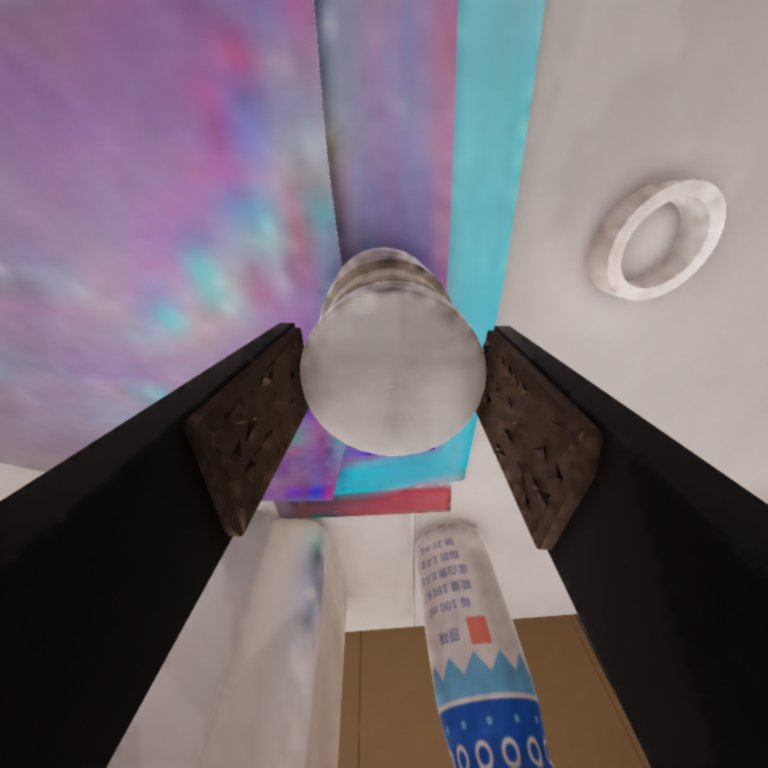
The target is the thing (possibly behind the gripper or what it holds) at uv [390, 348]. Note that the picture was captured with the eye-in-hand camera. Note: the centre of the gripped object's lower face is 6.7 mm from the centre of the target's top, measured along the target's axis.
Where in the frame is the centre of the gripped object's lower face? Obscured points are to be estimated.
(392, 363)
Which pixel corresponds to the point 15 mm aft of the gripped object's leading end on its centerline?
(391, 386)
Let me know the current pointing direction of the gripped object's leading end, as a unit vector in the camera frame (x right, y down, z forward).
[0.04, -0.47, 0.88]
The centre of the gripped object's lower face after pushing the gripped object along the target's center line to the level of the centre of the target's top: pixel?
(391, 354)
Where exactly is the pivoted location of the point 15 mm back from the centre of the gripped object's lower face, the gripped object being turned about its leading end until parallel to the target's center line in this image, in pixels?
(396, 389)
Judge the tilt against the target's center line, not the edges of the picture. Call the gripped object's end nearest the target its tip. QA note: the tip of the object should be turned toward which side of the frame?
Left
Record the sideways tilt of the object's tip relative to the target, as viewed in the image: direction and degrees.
Right, 4°
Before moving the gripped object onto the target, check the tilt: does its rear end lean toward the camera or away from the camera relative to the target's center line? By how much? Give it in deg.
Toward, 5 degrees
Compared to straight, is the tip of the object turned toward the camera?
No
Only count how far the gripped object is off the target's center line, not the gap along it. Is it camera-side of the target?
No.
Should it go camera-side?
Yes.
